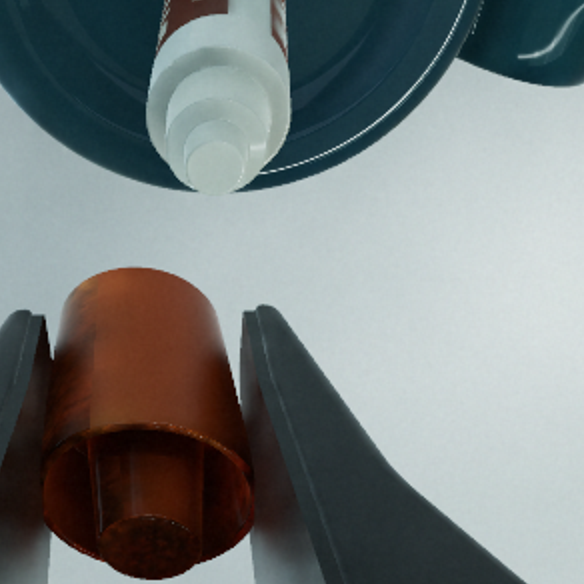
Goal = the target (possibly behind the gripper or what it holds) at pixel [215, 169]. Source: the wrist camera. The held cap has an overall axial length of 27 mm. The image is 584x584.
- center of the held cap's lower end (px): (140, 325)
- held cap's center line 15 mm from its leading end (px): (135, 445)
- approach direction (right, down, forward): [-0.01, -0.55, 0.84]
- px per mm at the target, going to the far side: 8.5
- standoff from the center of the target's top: 31.2 mm
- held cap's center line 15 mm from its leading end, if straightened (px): (138, 414)
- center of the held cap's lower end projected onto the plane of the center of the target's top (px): (144, 185)

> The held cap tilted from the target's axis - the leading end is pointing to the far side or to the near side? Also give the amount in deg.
13° to the near side

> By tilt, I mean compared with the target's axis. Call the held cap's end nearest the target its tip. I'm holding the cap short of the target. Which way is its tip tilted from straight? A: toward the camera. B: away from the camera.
A

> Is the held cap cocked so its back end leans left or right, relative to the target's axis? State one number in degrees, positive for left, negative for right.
1

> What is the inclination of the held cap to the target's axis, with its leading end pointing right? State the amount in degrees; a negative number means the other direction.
1

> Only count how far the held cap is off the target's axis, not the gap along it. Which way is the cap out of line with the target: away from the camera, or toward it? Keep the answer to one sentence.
It is out of line away from the camera.

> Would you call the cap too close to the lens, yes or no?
No
